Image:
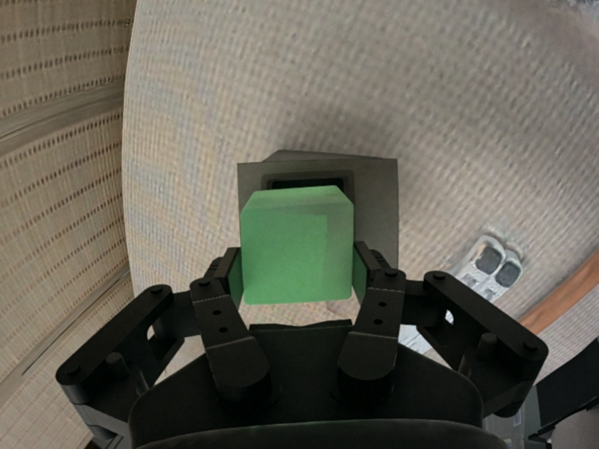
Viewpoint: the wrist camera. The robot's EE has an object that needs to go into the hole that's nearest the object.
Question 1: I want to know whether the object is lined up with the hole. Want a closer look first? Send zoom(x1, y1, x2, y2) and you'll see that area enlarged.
zoom(210, 110, 390, 290)
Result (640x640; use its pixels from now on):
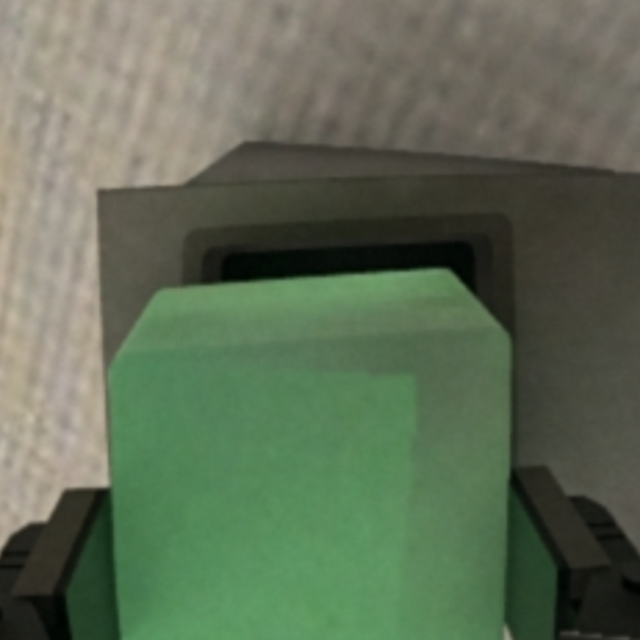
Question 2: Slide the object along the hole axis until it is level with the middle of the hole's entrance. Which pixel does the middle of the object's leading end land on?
(302, 414)
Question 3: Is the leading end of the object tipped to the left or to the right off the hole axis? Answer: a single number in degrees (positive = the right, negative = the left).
-4.0
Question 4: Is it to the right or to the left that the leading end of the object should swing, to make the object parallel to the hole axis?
right
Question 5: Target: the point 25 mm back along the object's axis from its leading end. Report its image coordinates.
(303, 466)
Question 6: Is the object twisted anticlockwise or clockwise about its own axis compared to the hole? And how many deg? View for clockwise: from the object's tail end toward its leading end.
anticlockwise, 0.7 deg
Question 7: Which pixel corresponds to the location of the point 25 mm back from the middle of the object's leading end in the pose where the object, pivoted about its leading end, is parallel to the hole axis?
(292, 436)
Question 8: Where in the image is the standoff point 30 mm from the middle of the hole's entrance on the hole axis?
(339, 394)
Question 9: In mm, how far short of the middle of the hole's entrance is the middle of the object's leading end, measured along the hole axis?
Can't tell exactly when looking along the axis: roughly 0 to 19 mm. A side view would help.
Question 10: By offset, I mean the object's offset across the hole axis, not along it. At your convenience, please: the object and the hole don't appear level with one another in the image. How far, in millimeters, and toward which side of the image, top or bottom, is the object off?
Toward the bottom, 6 mm
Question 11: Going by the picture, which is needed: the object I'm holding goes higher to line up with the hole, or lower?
higher
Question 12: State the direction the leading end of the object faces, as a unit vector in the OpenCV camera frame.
[-0.04, -0.29, 0.96]
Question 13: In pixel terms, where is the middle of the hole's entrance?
(341, 380)
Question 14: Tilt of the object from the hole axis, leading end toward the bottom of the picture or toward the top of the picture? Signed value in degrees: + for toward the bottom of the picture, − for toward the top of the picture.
-11.2
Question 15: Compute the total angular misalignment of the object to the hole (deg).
11.9 deg
